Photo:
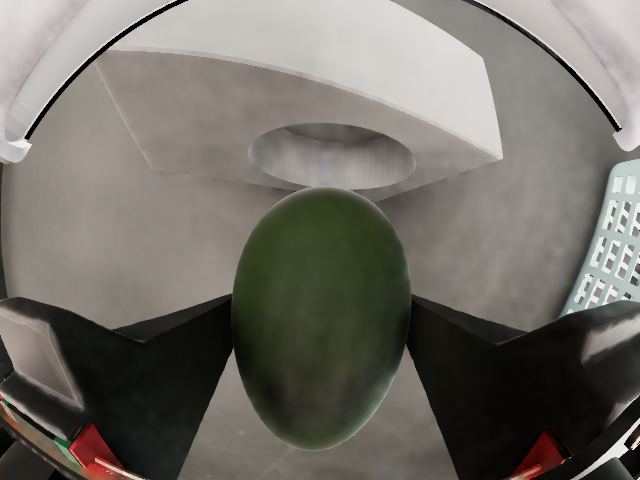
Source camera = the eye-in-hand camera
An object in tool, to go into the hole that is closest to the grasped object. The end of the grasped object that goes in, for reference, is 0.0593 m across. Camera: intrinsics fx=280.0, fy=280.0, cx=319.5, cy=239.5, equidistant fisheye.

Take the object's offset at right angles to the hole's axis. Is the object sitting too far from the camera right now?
Yes
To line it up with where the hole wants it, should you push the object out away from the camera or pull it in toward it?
Pull in
